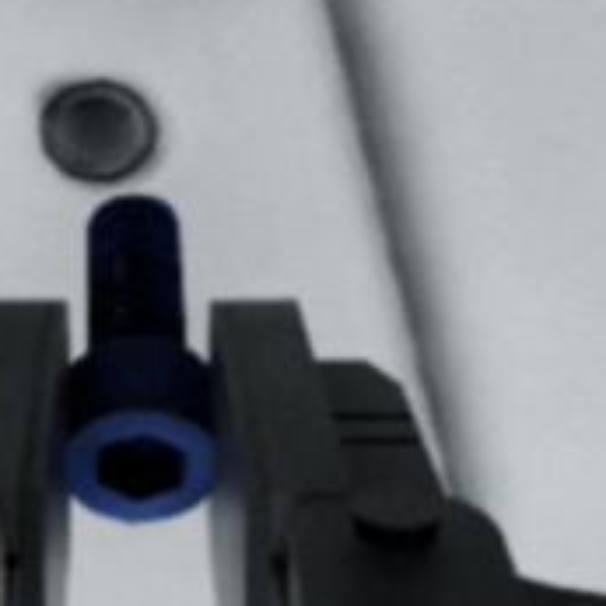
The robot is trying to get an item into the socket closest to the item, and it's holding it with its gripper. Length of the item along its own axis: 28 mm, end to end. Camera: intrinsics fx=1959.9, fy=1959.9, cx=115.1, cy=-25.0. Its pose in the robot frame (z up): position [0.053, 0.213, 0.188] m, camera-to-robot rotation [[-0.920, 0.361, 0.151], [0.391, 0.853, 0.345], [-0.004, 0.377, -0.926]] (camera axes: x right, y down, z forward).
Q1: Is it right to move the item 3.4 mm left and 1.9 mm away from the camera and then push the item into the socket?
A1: Not yet. Swing the item's tail end 12° towards the camera, pivoting on its leading end. Then make that move, and guide it straight in.
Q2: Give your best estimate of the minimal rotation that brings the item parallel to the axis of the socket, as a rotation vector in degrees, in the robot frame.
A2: [11, -4, 0]
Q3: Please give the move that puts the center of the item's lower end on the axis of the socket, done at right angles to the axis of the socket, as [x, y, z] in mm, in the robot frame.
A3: [3.9, 0.4, 0.0]
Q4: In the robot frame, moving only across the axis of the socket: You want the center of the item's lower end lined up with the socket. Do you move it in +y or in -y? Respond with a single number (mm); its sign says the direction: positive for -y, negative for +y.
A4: -0.4
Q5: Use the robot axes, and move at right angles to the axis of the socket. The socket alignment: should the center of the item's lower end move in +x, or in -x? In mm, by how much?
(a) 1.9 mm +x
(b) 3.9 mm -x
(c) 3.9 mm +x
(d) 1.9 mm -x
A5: c
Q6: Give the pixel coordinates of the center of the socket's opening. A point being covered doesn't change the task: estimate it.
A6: (97, 132)
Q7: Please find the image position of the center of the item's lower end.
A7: (132, 225)
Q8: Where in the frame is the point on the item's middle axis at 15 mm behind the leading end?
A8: (137, 346)
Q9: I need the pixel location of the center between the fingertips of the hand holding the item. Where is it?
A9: (140, 453)
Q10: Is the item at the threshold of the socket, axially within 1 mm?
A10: no
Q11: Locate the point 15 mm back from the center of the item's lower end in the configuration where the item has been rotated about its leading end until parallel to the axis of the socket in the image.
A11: (133, 317)
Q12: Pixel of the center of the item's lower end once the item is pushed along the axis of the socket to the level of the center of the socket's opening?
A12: (132, 114)
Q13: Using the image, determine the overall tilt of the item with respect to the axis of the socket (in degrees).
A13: 12
